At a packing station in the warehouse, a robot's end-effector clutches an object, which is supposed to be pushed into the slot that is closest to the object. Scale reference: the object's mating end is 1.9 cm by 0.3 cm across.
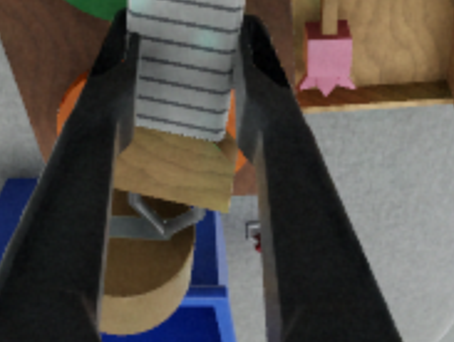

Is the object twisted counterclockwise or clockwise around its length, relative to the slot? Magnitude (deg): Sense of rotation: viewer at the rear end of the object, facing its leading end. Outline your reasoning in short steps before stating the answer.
Across its leading end, its midline runs from (154, 232) to (171, 236)
Matched to the slot, that would run from (154, 234) to (171, 235)
So it's rolled about 10° clockwise
Answer: 10 degrees clockwise
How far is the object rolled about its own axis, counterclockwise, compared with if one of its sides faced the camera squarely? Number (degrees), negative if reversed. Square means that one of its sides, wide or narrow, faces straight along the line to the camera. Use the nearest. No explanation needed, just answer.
-8
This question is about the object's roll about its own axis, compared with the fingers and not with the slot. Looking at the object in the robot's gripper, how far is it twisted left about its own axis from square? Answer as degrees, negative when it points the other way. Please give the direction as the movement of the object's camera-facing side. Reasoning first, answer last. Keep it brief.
Across its leading end, its midline runs from (154, 232) to (171, 236)
Square in the fingers, that would run from (154, 234) to (171, 235)
So it's rolled about 11° left
Answer: 11
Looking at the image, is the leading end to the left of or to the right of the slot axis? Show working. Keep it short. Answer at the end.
Leading end at (163, 234), slot at (125, 227)
Gap along the axis ≈ 1.4 mm
Pushed straight in, it lands at (163, 238)
Its miss has a component of 37.6 px right
Scale that way ≈ 3.99 px/mm
Offset = 37.6 / 3.99 = 9.4 mm
Answer: right
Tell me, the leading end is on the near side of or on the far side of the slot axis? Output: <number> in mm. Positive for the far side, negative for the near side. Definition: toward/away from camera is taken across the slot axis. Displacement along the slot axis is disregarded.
-2.7
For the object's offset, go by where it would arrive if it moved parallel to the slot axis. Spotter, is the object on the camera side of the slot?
Yes
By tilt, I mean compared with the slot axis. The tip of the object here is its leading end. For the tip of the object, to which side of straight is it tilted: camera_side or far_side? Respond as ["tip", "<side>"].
["tip", "camera_side"]
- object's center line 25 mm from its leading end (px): (171, 156)
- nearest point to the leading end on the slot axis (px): (125, 223)
